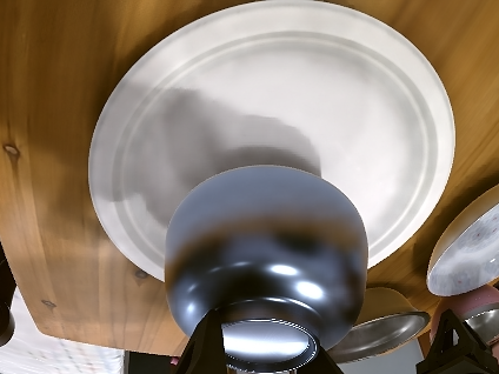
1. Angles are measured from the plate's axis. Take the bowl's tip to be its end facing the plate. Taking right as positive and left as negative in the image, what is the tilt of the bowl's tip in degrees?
7°
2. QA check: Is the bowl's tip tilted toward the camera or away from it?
The tip is tilted 12° away from the camera.
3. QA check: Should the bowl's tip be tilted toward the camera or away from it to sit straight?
The tip should be tilted 12° toward the camera.
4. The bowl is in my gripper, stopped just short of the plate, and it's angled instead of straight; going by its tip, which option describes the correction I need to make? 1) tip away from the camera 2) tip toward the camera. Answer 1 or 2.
2
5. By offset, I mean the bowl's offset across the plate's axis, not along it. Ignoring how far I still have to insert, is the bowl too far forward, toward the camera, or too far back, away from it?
It's too far back.
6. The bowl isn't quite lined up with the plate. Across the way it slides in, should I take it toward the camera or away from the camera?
toward
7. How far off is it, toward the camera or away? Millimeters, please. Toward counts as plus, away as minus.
-5.7 mm
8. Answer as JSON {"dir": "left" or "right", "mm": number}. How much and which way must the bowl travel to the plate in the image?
{"dir": "right", "mm": 18.1}
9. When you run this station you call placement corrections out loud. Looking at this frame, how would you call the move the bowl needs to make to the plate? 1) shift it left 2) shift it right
2
